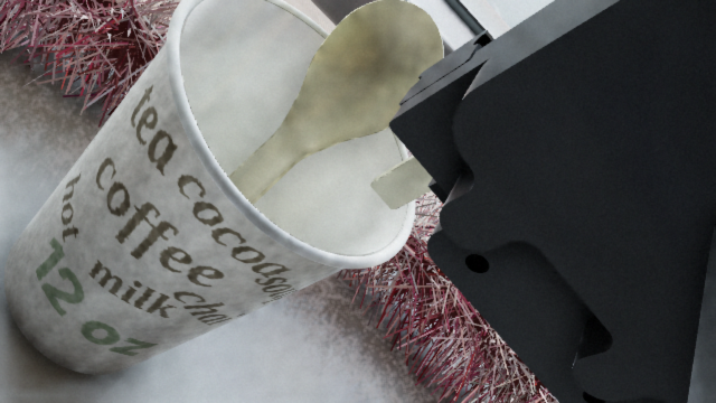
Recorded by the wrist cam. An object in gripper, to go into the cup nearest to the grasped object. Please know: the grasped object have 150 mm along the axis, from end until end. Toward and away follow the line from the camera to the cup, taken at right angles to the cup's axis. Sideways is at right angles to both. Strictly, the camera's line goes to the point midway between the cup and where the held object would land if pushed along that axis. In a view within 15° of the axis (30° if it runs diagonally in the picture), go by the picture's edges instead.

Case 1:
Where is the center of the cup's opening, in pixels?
[304, 116]

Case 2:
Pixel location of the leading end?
[383, 194]

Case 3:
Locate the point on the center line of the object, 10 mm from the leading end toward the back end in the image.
[409, 179]

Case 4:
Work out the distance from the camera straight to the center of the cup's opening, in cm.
21.6 cm

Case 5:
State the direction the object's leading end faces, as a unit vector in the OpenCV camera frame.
[-0.64, 0.36, 0.68]

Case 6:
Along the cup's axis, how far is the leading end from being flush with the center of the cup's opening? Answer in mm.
9 mm

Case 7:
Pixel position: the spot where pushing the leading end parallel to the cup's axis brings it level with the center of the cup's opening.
[357, 211]

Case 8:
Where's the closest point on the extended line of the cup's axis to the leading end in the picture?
[328, 97]

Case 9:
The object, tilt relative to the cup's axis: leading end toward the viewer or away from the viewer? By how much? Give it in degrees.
11° away

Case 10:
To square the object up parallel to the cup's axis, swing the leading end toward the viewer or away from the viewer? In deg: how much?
11° toward

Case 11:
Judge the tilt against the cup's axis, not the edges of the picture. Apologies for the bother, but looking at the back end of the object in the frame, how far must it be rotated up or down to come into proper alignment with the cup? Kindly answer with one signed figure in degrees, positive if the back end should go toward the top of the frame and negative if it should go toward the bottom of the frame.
+3°

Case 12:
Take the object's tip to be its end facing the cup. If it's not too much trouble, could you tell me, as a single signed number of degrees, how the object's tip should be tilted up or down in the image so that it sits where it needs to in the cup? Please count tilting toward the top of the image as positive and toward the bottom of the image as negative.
-3°

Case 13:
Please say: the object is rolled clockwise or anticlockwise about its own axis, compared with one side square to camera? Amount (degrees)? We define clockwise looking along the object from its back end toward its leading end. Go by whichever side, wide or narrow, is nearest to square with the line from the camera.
18° anticlockwise

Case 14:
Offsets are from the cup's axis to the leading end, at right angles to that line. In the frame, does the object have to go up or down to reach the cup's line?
It has to go up in the frame.

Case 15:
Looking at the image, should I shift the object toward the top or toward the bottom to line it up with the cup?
Shift it toward the top of the image.
